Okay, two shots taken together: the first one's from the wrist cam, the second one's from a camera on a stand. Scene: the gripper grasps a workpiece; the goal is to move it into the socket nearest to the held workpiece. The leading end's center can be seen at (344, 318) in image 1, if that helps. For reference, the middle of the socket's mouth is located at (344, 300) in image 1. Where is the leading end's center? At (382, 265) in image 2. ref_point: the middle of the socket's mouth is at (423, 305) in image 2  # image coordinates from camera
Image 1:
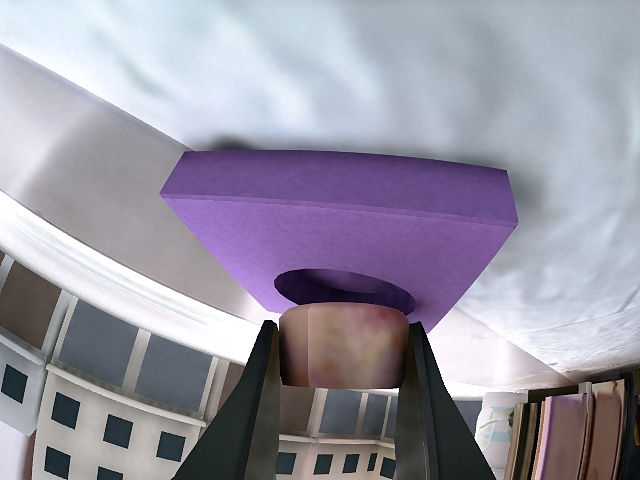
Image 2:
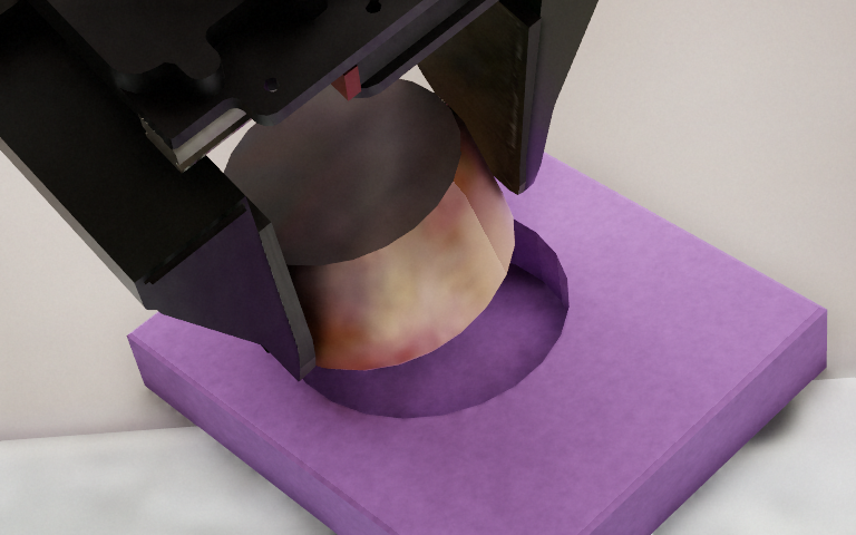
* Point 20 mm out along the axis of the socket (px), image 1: (335, 348)
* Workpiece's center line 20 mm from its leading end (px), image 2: (354, 201)

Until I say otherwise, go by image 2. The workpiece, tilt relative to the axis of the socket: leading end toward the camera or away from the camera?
Away

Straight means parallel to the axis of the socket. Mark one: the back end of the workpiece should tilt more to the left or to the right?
right

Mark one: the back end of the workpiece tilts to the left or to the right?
left
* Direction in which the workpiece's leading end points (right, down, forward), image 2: [0.26, 0.62, 0.74]
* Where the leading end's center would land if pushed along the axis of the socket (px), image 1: (346, 307)
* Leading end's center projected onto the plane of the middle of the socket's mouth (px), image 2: (386, 282)

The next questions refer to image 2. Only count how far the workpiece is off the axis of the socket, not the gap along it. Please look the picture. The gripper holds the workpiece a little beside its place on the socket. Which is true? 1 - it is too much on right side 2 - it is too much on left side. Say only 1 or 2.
2
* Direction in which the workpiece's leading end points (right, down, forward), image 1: [0.05, -0.88, 0.47]

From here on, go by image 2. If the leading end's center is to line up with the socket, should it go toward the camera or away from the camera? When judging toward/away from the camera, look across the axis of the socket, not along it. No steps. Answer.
Toward

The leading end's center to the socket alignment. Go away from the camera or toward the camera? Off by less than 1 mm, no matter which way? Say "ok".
Toward
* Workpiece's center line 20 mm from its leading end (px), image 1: (342, 364)
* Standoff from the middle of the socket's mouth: 5.1 mm
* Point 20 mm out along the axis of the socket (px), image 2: (409, 235)

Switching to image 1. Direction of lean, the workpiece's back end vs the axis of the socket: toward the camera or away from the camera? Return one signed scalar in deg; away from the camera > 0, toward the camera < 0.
+1

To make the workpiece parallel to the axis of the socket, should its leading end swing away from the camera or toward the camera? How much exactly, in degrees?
1° away
